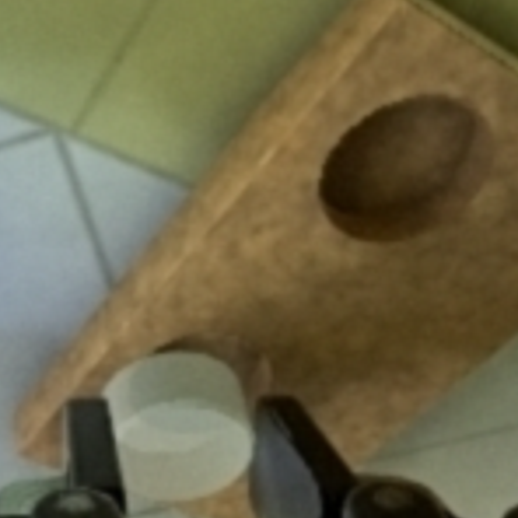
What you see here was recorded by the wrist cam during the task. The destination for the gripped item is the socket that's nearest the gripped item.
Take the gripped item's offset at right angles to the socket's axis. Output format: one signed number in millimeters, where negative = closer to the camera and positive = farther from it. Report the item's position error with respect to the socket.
-3.0

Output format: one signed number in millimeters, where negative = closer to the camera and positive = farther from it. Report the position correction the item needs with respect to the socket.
3.0

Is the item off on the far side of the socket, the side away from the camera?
No

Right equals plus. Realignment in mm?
6.1 mm
